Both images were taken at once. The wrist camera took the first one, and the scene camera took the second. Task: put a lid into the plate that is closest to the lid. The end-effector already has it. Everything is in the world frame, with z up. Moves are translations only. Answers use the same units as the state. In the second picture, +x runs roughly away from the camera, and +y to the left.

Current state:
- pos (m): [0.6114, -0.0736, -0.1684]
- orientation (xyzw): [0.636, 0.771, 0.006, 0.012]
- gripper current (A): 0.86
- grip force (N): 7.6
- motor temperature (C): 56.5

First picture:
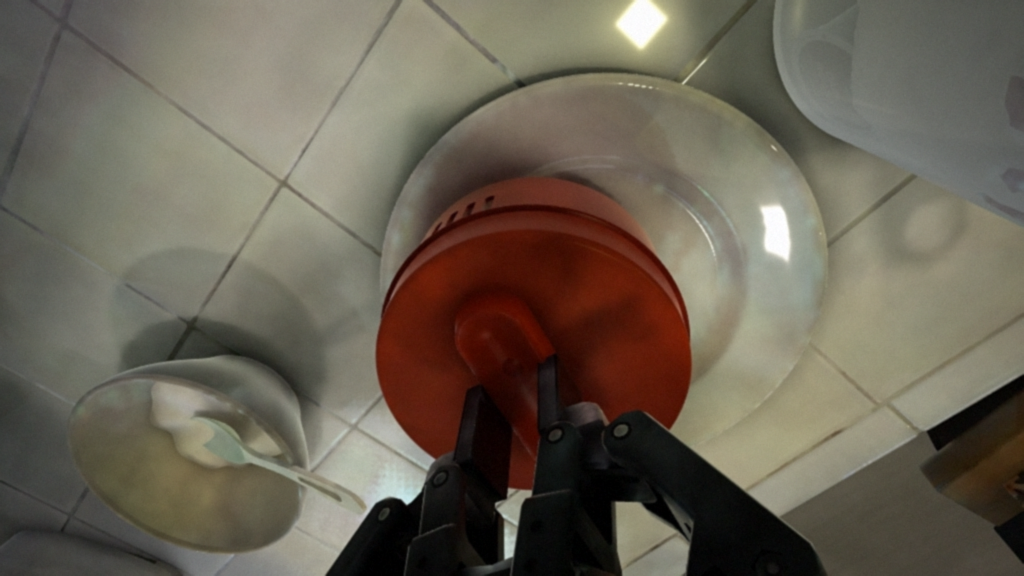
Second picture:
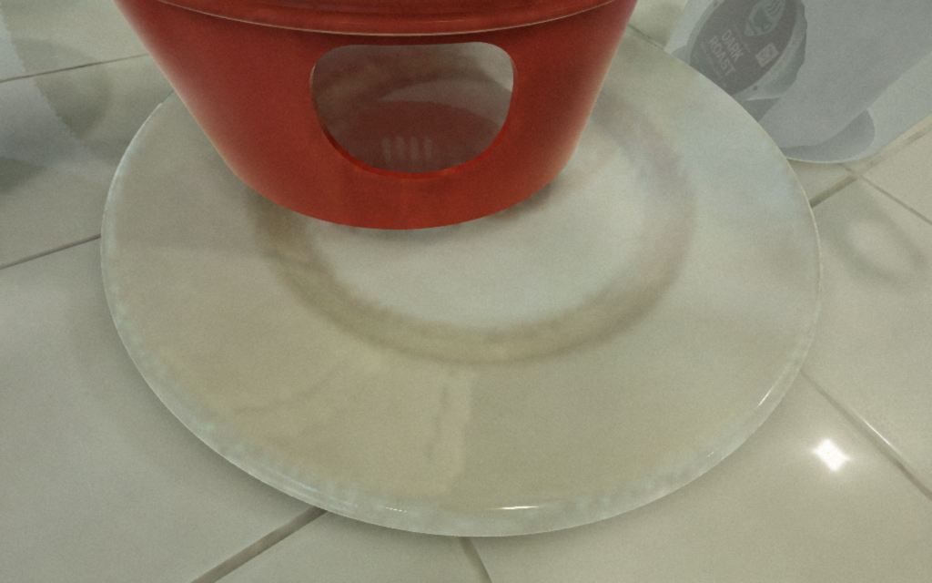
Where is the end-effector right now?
[0.6114, -0.0736, -0.1684]
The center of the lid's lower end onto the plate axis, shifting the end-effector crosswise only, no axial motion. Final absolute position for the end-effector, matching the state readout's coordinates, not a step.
[0.5953, -0.0981, -0.1684]
